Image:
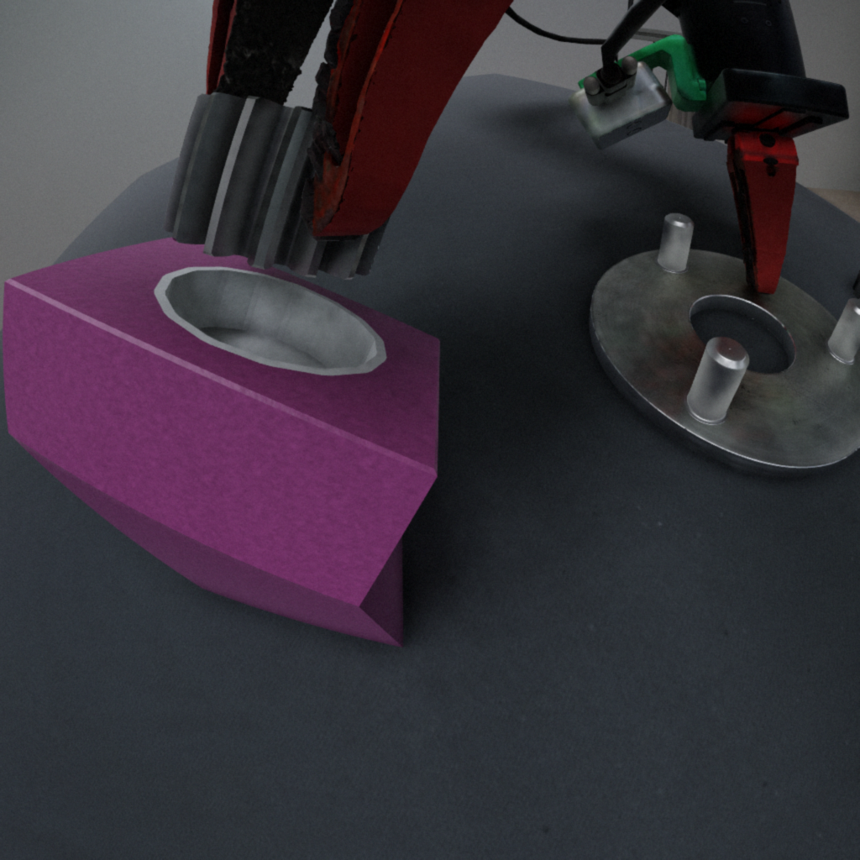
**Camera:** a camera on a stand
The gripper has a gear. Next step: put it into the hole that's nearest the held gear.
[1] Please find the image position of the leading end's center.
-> (268, 243)
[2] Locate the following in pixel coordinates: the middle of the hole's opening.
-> (274, 310)
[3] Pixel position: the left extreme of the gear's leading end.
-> (168, 223)
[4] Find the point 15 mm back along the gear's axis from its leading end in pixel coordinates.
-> (290, 170)
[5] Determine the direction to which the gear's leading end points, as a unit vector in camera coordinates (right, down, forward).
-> [-0.36, 0.81, 0.46]
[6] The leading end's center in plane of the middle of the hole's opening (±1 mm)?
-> no
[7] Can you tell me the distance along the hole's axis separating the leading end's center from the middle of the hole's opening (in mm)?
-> 13
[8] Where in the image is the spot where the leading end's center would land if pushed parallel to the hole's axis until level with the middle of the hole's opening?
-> (249, 300)
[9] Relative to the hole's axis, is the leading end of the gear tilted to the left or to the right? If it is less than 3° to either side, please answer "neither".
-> right
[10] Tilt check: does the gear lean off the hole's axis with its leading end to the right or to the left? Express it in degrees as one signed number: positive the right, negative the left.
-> 4
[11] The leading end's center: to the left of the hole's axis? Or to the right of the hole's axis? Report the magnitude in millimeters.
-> 6 mm left
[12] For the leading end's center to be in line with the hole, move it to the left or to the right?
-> right
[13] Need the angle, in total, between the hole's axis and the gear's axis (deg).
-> 4
